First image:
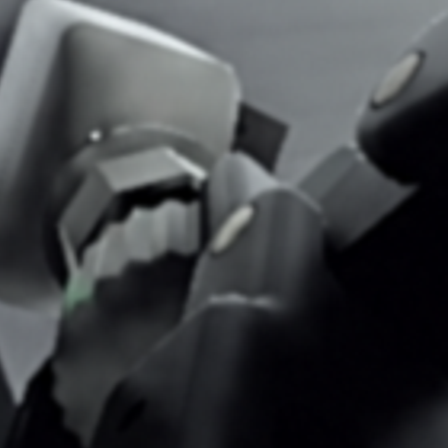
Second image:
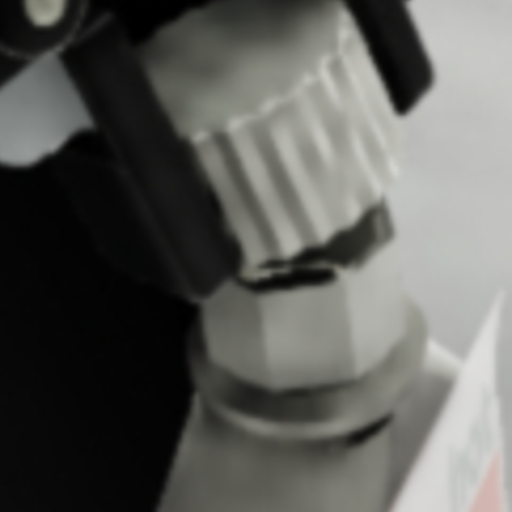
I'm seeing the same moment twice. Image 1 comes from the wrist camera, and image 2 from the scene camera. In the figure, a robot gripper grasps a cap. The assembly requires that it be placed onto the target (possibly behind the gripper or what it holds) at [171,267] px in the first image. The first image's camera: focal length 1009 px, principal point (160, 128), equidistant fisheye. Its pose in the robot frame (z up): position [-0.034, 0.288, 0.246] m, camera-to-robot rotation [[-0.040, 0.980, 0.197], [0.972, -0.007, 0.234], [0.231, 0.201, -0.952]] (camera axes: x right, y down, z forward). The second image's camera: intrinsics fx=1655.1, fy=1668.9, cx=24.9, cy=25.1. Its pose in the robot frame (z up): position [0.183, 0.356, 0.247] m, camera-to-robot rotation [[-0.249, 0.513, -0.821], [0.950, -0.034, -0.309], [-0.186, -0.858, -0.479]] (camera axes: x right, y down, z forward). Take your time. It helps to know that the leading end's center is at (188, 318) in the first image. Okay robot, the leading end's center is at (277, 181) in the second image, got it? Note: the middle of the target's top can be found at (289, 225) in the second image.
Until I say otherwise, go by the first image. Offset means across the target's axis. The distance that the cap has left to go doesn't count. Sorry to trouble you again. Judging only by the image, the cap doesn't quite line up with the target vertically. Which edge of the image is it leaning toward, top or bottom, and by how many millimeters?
Bottom, 3.9 mm
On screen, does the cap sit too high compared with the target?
No
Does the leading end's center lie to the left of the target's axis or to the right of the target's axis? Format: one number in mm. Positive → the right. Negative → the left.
-0.1
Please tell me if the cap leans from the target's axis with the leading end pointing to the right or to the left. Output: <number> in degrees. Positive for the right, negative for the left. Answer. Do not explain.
14.9
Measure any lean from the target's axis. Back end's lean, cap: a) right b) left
b
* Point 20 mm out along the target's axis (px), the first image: (211, 320)
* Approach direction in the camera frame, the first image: [-0.23, -0.20, 0.95]
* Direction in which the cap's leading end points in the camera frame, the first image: [0.03, -0.21, 0.98]
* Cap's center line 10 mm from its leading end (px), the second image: (247, 116)
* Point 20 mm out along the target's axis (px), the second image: (271, 94)
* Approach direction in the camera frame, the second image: [0.19, 0.86, 0.48]
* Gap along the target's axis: 9.8 mm
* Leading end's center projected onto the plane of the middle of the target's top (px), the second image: (286, 244)
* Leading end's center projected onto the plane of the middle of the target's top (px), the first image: (170, 292)
